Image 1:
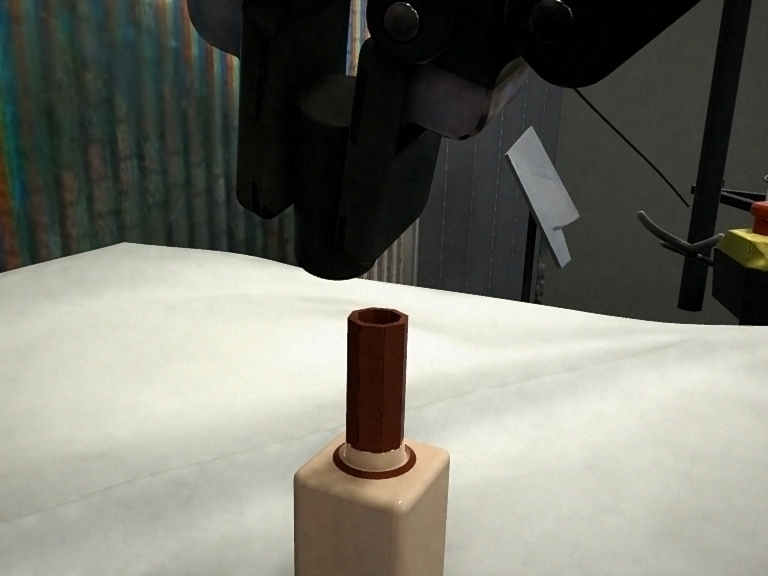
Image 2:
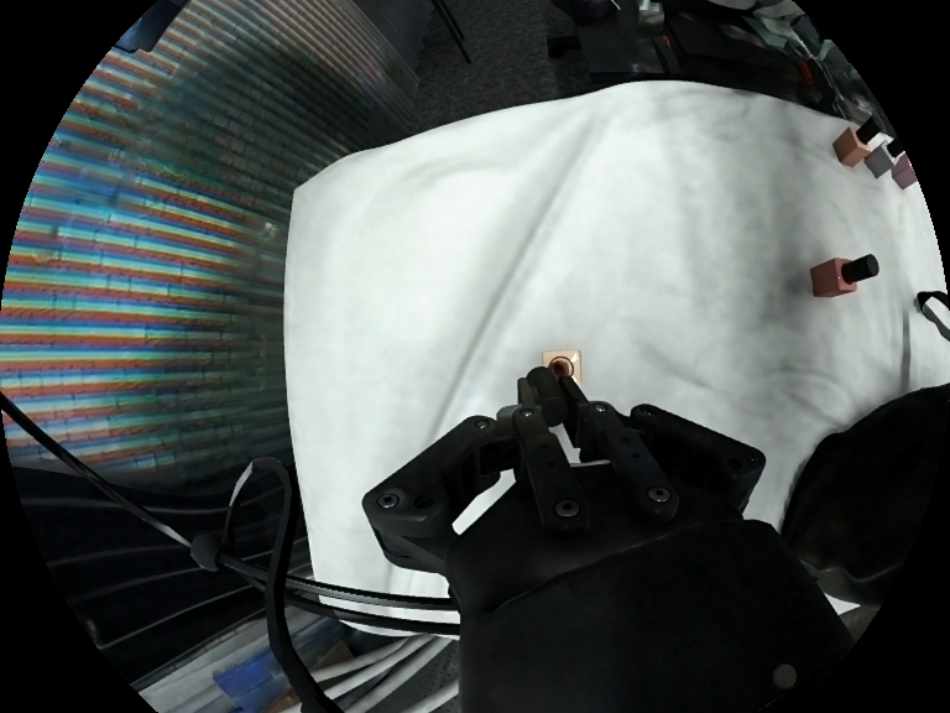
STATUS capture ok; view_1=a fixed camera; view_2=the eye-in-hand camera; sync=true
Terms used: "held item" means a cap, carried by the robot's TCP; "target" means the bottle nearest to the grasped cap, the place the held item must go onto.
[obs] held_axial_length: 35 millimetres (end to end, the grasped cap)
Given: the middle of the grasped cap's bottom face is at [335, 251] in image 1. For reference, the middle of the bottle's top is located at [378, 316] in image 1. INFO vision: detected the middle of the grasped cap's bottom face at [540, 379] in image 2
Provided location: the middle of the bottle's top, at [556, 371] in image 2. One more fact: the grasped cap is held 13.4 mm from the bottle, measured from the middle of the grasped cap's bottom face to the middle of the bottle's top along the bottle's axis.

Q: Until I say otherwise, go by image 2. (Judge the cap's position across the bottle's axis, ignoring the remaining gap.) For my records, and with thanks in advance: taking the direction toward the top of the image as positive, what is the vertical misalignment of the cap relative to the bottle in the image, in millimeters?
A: -4.0 mm
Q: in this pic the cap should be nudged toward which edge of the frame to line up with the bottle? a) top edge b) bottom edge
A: a
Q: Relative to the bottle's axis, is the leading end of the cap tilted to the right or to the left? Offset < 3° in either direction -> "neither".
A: left
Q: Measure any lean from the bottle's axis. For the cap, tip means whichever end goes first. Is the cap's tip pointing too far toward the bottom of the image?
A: No
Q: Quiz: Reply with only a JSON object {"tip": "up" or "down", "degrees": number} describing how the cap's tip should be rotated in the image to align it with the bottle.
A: {"tip": "down", "degrees": 23}
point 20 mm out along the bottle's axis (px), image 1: [380, 221]
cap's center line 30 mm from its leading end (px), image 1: [343, 123]
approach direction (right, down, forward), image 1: [-0.03, 0.96, 0.28]
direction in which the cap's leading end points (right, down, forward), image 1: [-0.10, 0.70, 0.71]
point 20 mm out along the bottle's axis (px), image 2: [553, 373]
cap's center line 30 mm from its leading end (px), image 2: [550, 408]
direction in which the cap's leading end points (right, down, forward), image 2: [0.01, -0.39, 0.92]
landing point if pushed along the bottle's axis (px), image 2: [543, 378]
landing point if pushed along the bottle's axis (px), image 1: [335, 315]
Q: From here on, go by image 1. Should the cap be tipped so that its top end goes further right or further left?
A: left
